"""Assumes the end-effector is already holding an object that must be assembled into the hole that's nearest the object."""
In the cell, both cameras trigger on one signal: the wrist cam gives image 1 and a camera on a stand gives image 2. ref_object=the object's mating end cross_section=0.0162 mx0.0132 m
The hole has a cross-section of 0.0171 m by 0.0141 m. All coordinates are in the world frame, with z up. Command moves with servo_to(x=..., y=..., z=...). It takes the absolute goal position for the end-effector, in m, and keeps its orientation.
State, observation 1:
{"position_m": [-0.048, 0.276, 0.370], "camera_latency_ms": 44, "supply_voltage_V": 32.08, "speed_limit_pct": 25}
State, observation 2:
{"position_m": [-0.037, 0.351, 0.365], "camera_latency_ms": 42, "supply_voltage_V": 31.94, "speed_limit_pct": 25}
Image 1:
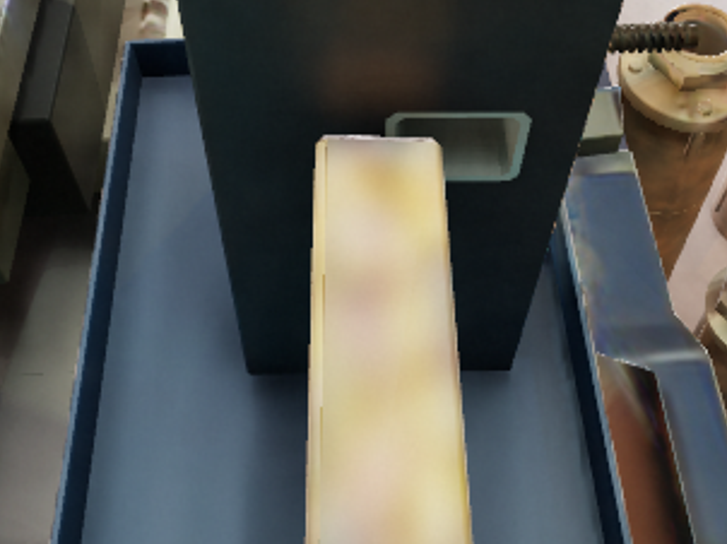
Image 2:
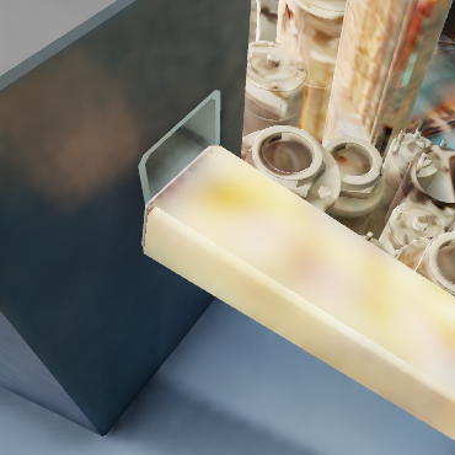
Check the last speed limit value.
25%

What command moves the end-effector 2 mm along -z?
servo_to(x=-0.037, y=0.351, z=0.363)

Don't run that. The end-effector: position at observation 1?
[-0.048, 0.276, 0.370]
